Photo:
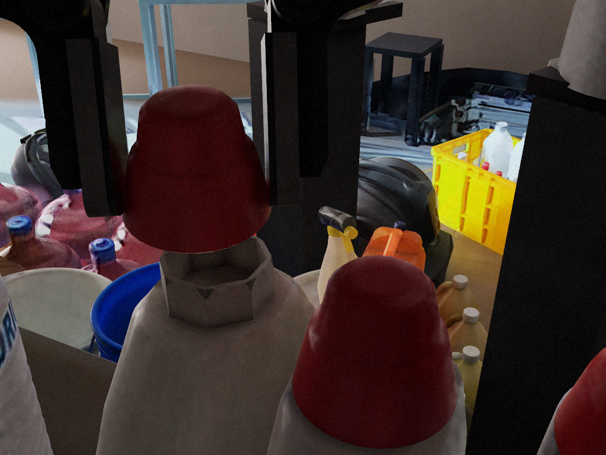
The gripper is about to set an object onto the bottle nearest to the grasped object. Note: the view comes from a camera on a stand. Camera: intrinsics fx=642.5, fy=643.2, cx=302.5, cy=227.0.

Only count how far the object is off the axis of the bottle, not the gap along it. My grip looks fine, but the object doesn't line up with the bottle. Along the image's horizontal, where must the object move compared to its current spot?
To the right of it.
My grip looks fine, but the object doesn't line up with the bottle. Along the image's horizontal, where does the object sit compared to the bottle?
To the left of it.
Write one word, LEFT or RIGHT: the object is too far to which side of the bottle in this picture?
LEFT
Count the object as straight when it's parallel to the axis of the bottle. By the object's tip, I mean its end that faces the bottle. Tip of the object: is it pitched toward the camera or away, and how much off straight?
Away, 7.2°
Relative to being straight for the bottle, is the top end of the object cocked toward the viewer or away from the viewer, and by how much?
Toward the viewer, 7.2°
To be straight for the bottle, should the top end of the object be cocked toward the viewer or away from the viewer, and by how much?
Away from the viewer, 7.2°
